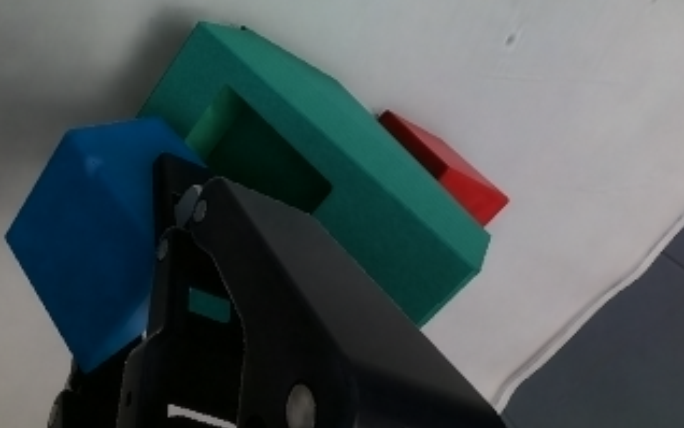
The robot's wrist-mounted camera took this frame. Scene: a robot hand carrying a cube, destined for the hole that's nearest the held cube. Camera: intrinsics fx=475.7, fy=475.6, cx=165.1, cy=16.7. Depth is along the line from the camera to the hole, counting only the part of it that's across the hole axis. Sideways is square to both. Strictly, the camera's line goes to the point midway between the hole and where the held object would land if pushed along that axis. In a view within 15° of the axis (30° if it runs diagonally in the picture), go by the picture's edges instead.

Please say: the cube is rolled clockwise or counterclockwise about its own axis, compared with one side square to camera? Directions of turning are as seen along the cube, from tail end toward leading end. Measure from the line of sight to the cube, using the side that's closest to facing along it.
Counterclockwise
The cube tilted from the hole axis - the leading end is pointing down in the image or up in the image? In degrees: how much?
Up, 3°
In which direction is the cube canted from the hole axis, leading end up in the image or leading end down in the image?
Up
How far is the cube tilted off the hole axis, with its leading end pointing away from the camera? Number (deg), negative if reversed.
1
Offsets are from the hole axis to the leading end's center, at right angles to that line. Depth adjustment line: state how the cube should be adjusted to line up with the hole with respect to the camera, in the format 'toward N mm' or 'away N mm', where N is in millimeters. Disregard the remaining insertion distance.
toward 28.9 mm
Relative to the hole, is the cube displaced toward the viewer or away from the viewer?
Away from the viewer
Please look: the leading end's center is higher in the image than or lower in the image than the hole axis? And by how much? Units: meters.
Lower, 0.0014 m
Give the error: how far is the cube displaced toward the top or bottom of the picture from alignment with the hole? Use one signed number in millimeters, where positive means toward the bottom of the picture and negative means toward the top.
+1.4 mm
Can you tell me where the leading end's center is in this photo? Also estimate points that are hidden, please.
(168, 207)
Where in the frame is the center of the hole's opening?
(234, 182)
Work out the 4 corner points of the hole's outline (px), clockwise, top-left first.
(225, 82), (334, 187), (244, 292), (156, 179)
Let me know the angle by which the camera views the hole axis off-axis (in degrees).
31°
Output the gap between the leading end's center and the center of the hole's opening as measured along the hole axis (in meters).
0.0042 m
